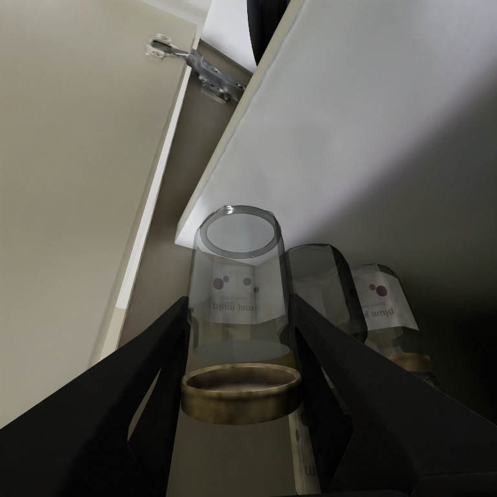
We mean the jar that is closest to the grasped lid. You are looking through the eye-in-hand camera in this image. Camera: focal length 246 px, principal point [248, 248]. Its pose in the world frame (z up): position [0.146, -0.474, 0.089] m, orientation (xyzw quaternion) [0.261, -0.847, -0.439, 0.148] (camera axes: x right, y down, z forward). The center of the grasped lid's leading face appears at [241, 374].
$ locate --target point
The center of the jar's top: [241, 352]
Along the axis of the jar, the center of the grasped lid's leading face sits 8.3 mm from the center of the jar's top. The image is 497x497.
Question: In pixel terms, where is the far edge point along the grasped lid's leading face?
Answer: [240, 363]

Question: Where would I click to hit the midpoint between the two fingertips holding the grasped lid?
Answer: [239, 304]

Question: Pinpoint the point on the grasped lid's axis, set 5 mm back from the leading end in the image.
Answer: [241, 387]

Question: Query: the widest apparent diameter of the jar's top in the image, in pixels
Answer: 98 px

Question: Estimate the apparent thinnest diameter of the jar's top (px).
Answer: 22 px

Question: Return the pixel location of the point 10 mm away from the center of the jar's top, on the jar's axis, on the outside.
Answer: [241, 379]

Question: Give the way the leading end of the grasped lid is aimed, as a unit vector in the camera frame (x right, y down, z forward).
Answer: [-0.03, -0.97, 0.26]

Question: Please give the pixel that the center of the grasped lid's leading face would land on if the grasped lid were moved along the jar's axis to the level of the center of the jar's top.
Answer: [241, 352]

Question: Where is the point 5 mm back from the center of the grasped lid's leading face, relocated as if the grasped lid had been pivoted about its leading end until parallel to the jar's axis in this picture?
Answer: [241, 388]

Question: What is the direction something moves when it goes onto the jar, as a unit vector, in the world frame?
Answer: [0.00, 0.00, -1.00]

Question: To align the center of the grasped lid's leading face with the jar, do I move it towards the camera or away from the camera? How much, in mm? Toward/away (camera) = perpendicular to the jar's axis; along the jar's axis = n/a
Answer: Away, 0.5 mm

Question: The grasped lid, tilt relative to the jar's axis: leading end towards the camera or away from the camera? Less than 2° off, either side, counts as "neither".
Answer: Towards

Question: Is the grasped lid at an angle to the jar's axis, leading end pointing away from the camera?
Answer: No

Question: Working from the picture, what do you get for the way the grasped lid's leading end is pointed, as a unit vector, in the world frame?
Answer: [0.20, -0.27, -0.94]
